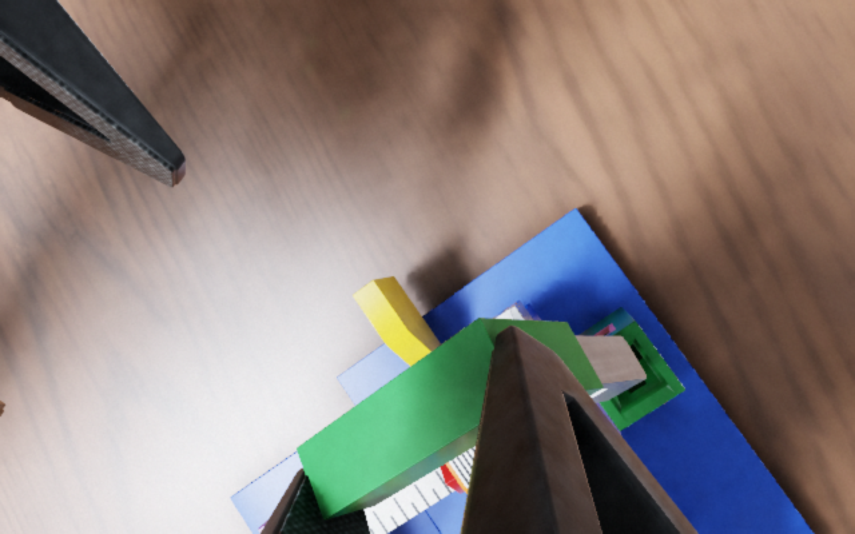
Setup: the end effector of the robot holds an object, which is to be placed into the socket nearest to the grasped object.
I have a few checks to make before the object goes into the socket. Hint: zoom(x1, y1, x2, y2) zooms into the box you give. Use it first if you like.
zoom(530, 300, 690, 460)
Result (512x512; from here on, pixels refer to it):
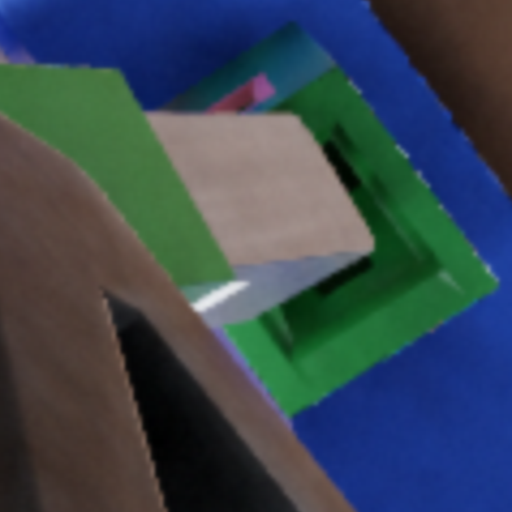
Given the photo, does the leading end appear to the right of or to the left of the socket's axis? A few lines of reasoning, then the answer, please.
Leading end at (295, 215), socket at (313, 243)
Gap along the axis ≈ 8.2 mm
Pushed straight in, it lands at (287, 200)
Its miss has a component of 25.8 px to the left
Scale that way ≈ 10.73 px/mm
Offset = 25.8 / 10.73 = 2.4 mm
Answer: Left
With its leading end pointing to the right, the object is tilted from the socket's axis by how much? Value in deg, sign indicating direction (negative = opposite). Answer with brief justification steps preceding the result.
Leading end at (295, 215)
30 mm back along its center line: (160, 227)
If it were straight, that would be at (327, 281)
The difference has a component of 165.1 px to the left
At about 12.79 px/mm, that's 165.1 / 12.79 = 12.9 mm
Its tail end leans asin(12.9 / 30) = 25° that way, so its leading end points to the right
Answer: 25
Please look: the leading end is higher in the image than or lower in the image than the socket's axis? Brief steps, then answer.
Leading end at (295, 215), socket at (313, 243)
Gap along the axis ≈ 8.2 mm
Pushed straight in, it lands at (287, 200)
Its miss has a component of 41.8 px toward the top of the picture
Scale that way ≈ 10.19 px/mm
Offset = 41.8 / 10.19 = 4.1 mm
Answer: Higher
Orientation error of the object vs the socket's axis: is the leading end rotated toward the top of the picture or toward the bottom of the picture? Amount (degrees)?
Down, 6 deg
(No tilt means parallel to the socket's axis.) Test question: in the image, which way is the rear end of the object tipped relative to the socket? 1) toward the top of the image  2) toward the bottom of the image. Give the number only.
1
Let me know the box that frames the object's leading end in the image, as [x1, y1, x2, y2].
[213, 130, 380, 299]
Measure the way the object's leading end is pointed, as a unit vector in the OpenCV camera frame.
[0.60, 0.09, 0.80]
